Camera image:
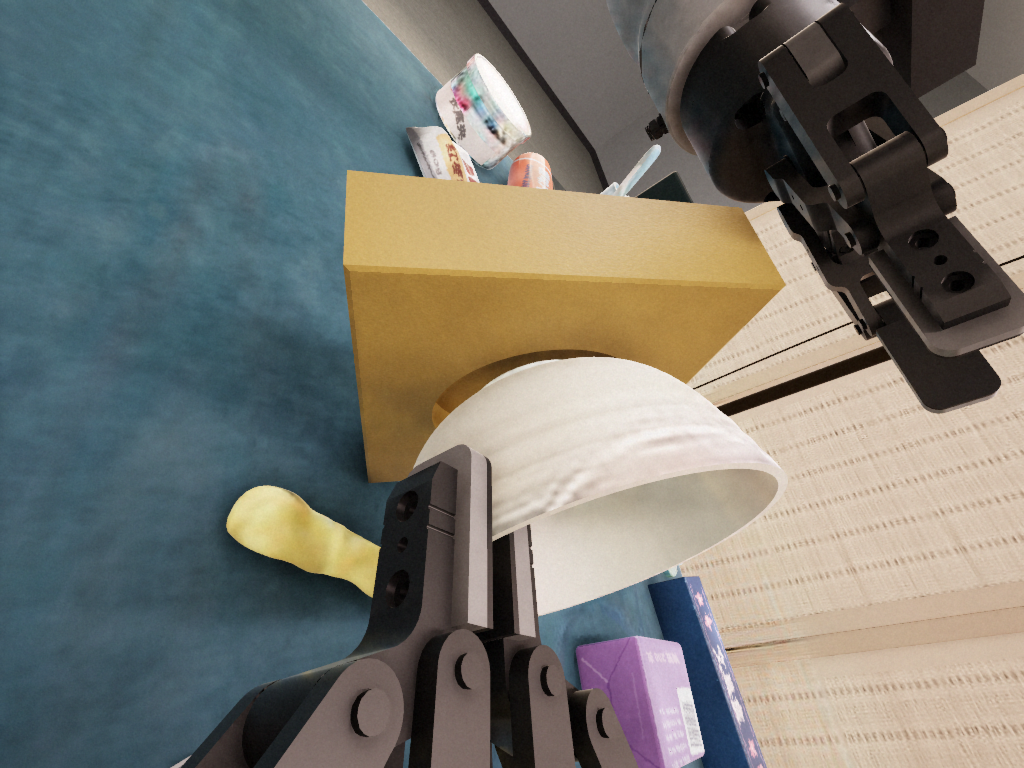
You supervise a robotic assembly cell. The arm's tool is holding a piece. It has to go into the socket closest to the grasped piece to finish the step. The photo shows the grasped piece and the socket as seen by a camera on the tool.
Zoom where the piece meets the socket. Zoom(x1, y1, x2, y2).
zoom(410, 160, 890, 640)
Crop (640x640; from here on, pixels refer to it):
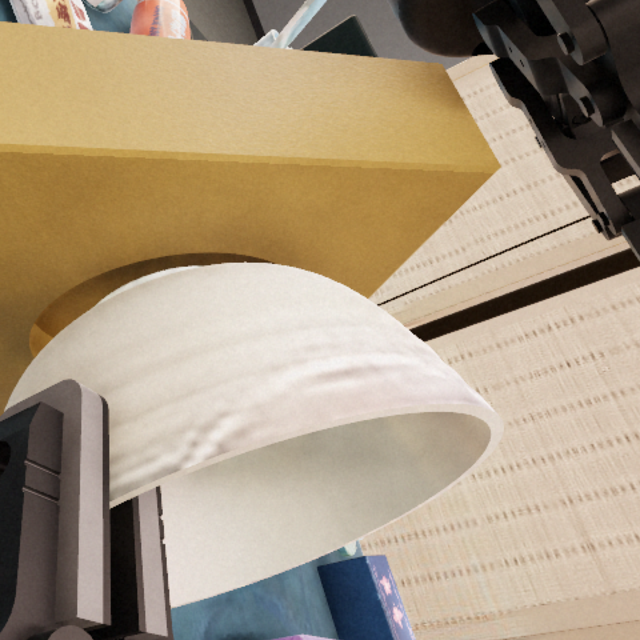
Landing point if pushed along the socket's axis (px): (158, 305)
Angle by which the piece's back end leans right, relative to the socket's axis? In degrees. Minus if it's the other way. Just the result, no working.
8
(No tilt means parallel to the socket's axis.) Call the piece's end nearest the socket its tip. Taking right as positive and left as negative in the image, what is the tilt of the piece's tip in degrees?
-8°
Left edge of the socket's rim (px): (34, 357)
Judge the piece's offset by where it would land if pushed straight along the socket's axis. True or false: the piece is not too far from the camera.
True
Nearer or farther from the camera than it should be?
nearer
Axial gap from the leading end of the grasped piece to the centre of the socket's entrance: 7 mm
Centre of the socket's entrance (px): (168, 331)
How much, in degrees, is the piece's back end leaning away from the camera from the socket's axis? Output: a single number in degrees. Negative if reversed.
-5
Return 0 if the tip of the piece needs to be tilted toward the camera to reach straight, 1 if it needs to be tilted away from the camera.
0
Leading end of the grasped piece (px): (162, 326)
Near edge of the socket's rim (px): (154, 258)
